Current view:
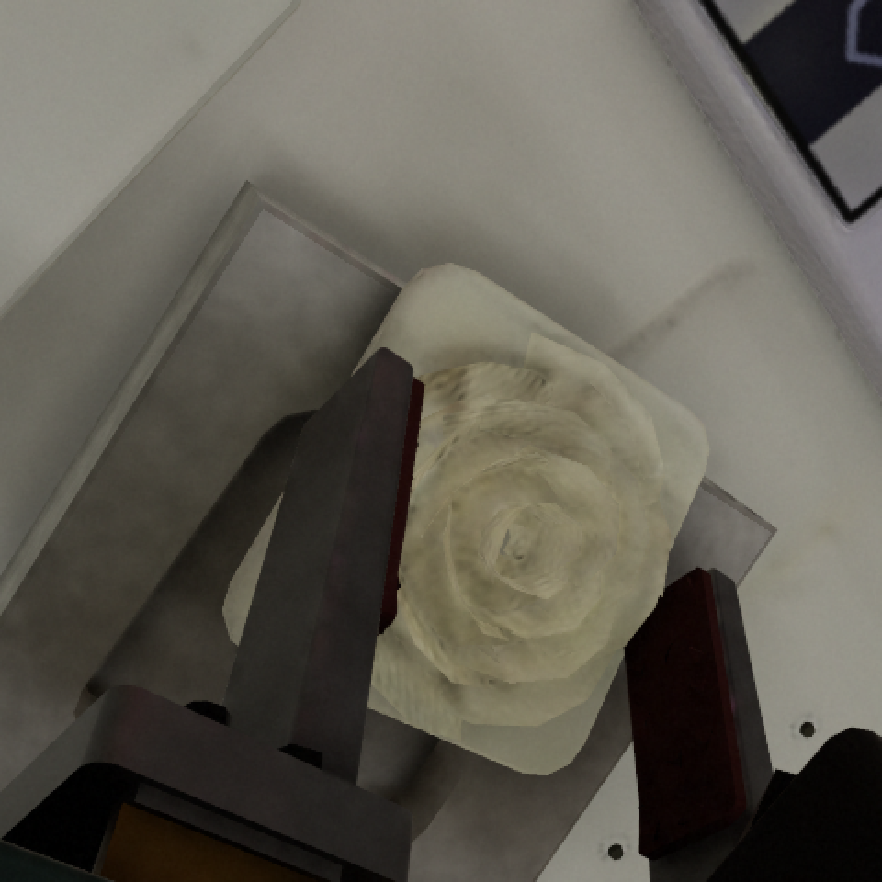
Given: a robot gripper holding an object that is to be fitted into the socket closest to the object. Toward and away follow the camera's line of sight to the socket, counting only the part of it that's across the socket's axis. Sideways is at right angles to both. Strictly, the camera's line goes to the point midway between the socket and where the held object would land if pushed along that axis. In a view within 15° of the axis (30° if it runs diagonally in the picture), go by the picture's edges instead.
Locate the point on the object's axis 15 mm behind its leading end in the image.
[534, 530]
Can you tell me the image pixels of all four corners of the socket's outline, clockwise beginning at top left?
[281, 375], [606, 561], [400, 867], [55, 732]
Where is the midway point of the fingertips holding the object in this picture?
[532, 511]
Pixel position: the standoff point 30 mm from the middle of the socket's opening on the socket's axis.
[376, 737]
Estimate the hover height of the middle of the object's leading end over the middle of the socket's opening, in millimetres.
16.2
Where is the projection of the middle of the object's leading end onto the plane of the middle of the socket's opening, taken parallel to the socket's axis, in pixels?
[461, 485]
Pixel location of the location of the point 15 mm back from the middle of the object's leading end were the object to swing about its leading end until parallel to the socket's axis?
[514, 557]
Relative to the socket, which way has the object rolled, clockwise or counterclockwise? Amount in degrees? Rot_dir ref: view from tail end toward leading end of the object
0°
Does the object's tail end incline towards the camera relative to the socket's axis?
Yes
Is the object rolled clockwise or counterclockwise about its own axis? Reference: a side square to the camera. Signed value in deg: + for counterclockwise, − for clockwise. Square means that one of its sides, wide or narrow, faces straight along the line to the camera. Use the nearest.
-15
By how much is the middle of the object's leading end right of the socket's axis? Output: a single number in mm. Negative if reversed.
28.2
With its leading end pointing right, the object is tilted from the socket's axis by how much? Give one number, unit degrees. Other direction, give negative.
-16
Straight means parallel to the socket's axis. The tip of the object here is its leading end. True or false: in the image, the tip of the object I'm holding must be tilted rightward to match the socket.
True
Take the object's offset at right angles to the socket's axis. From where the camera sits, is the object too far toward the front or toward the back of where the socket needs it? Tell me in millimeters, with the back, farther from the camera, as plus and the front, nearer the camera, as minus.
-16.4 mm
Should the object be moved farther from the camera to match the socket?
Yes
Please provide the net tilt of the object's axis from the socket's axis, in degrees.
18
